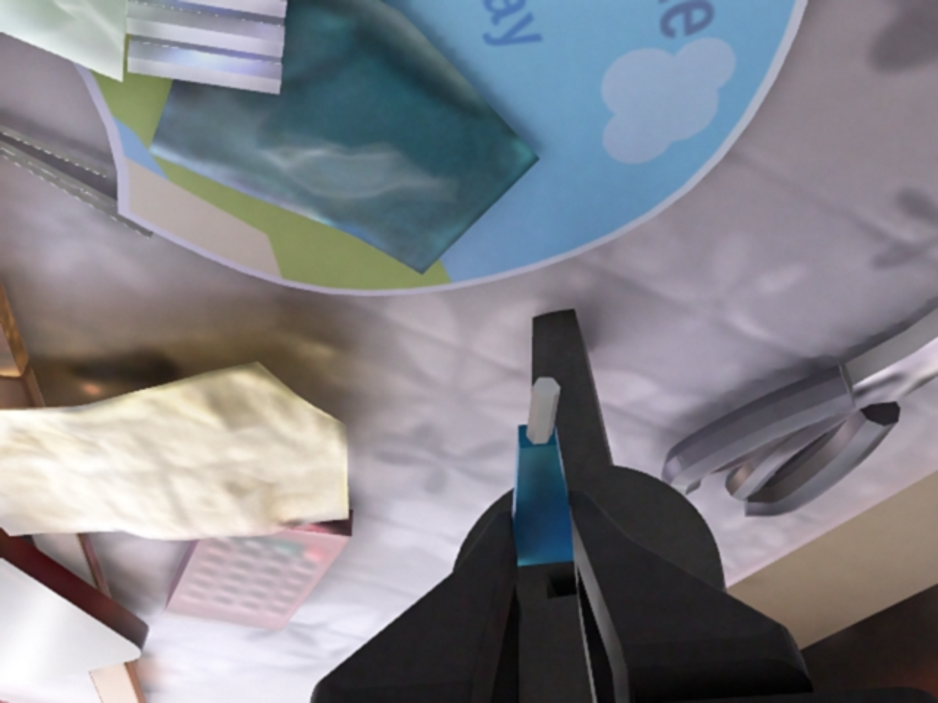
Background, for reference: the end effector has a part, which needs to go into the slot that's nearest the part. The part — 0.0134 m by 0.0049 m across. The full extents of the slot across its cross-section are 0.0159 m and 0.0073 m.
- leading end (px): [544, 554]
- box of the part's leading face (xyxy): [510, 542, 578, 566]
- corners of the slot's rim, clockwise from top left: [544, 569], [613, 558], [617, 588], [547, 598]
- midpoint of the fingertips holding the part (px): [542, 527]
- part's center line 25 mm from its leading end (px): [541, 483]
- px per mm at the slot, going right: 4.5
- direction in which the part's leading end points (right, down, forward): [0.08, 0.66, 0.74]
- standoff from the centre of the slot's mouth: 27.1 mm
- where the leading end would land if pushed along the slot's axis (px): [571, 614]
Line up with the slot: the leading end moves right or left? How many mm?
right, 5.0 mm
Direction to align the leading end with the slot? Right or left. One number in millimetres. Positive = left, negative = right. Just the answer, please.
-5.0
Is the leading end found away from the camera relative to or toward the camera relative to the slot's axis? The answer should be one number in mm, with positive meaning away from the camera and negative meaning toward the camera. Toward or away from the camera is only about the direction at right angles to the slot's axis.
-7.1
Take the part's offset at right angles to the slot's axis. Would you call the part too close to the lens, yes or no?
Yes
